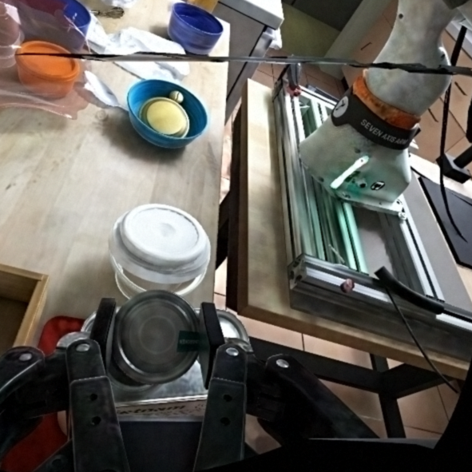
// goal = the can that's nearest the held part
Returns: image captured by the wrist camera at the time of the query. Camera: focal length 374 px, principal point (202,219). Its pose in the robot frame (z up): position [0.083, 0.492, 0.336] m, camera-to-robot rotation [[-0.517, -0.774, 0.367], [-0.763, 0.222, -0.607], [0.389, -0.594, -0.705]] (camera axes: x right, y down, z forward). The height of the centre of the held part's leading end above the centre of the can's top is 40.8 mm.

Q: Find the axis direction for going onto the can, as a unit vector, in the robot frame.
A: [0.00, 0.00, -1.00]
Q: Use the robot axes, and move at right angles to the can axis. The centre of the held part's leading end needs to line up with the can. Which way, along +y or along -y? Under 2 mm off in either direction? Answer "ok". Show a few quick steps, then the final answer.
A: Move right ≈ 2.1 mm, along [-0.56, -0.83, 0.00]
Move toward the bottom of the picture ≈ -10.6 mm, along [-0.83, 0.56, 0.00]
y: 2.1 × -0.83 + -10.6 × 0.56 = -7.7 mm
=> -y
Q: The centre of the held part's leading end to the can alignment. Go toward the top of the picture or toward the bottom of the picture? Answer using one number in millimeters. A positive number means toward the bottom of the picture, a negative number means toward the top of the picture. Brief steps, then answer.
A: Bottom at (155,338), can at (139,346)
Gap along the axis ≈ 40.8 mm
Pushed straight on, it lands at (133,364)
Its miss has a component of 18.2 px toward the bottom of the picture
Scale that way ≈ 1.71 px/mm
Offset = 18.2 / 1.71 = 10.6 mm
=> -10.6
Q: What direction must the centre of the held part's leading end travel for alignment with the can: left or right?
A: Right
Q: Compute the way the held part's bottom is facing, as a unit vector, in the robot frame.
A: [0.11, -0.29, -0.95]
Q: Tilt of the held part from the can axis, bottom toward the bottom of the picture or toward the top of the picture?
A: Up
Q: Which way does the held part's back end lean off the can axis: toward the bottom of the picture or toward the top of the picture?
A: Down
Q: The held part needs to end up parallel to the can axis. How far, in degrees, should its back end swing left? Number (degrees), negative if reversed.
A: -10
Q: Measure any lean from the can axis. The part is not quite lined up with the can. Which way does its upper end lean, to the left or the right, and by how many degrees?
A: To the left, 10°
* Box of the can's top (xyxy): [107, 316, 169, 380]
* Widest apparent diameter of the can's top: 65 px
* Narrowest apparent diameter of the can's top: 61 px
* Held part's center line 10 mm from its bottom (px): (157,335)
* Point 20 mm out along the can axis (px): (149,334)
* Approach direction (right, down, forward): [-0.39, 0.59, 0.70]
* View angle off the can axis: 25 deg
